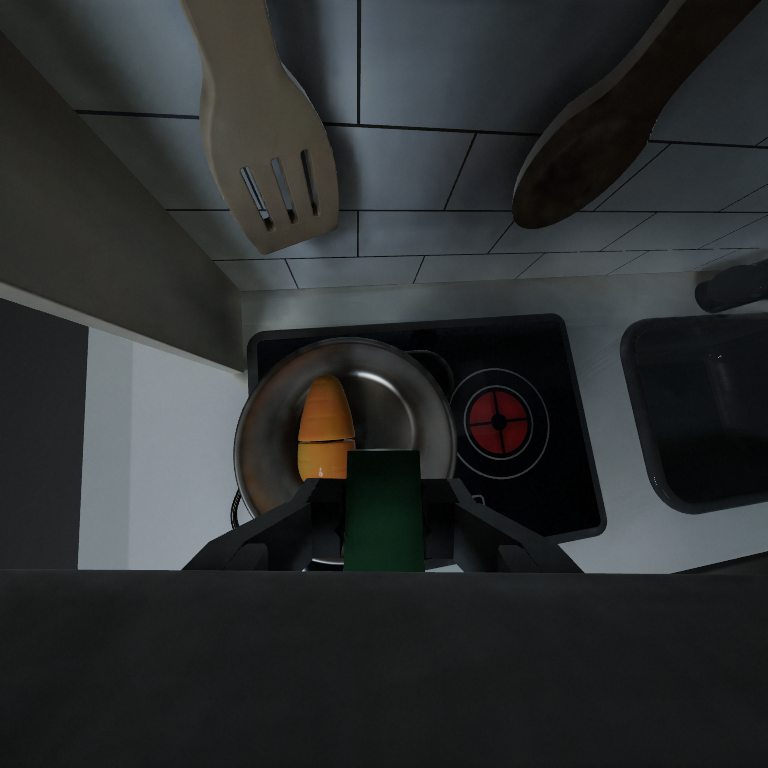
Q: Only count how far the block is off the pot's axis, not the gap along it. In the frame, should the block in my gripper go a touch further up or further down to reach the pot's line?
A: up
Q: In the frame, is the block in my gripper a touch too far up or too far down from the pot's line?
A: down
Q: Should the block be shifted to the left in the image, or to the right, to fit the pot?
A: It should be shifted to the left.
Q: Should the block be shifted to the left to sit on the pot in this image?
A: Yes
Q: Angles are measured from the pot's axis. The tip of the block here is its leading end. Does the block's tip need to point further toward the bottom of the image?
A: No
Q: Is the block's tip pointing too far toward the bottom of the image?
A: Yes
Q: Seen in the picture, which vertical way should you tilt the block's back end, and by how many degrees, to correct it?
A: Down, 7.0°
